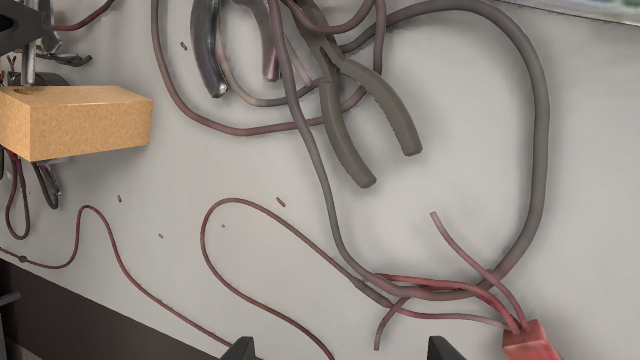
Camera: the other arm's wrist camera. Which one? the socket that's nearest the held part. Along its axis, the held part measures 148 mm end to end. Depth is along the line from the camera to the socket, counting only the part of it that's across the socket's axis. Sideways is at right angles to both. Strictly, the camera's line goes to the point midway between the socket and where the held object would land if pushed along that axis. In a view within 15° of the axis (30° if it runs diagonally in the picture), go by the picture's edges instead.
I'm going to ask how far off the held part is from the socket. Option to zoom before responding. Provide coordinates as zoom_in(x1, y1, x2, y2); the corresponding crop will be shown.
zoom_in(0, 10, 100, 110)
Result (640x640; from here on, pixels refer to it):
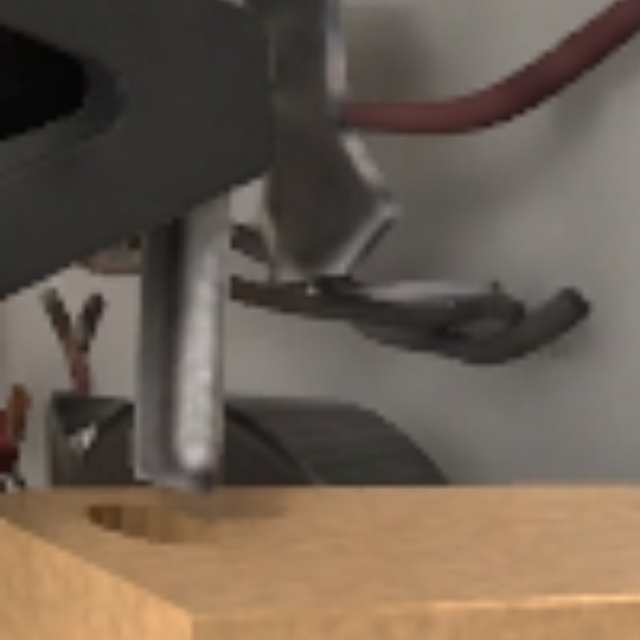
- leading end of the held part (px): [174, 494]
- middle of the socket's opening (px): [154, 524]
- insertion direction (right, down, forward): [-0.22, 0.92, 0.33]
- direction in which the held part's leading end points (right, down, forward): [-0.24, 0.93, 0.29]
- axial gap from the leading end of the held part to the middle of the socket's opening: 2.3 mm
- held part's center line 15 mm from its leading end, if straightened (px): [174, 339]
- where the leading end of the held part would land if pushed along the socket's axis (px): [174, 518]
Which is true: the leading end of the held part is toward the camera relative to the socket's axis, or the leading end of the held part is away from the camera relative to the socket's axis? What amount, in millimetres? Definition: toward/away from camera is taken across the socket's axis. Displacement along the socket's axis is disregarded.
Can't tell exactly from this view: somewhere between 1.0 mm away and 12.0 mm away. I'd look again from closer, or from another side.
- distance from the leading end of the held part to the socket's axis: 3.6 mm
